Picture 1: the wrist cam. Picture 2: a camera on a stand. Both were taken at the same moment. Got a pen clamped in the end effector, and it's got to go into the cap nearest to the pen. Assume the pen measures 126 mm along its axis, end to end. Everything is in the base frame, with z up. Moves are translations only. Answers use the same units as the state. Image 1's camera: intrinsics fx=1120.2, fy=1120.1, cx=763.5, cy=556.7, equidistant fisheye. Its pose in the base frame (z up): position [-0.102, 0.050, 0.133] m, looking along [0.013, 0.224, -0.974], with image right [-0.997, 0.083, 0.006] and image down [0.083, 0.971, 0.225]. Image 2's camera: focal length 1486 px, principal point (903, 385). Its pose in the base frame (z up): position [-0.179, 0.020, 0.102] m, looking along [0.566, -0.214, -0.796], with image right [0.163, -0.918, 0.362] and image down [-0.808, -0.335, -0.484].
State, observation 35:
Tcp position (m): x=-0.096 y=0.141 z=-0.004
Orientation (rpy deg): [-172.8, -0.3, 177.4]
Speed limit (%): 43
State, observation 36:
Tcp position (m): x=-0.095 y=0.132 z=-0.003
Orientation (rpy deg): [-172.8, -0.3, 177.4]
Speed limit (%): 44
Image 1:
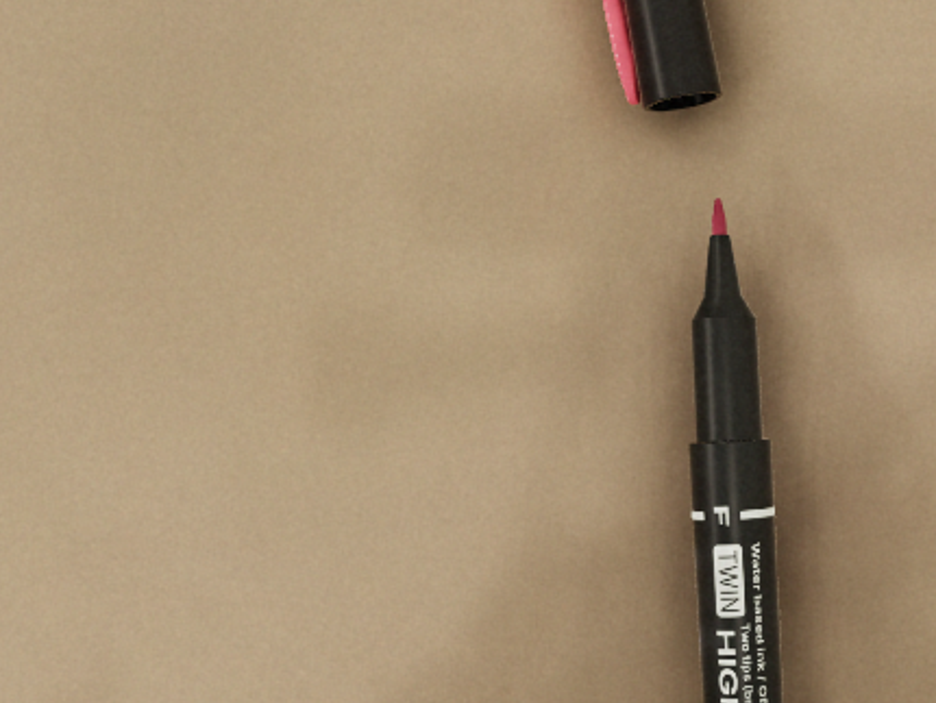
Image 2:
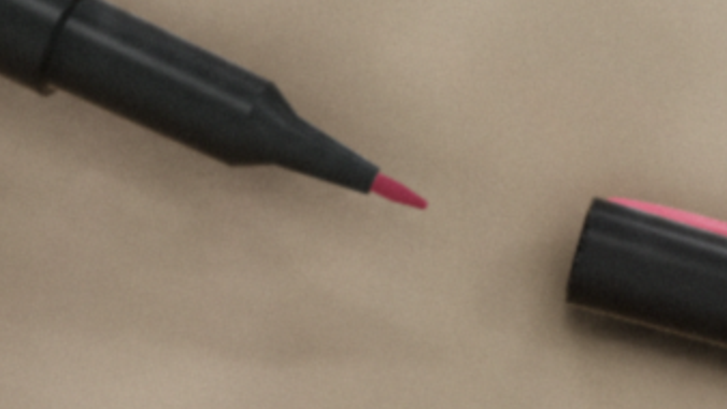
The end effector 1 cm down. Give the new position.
x=-0.095 y=0.132 z=-0.013

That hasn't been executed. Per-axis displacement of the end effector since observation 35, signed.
x=0.001 y=-0.009 z=0.001
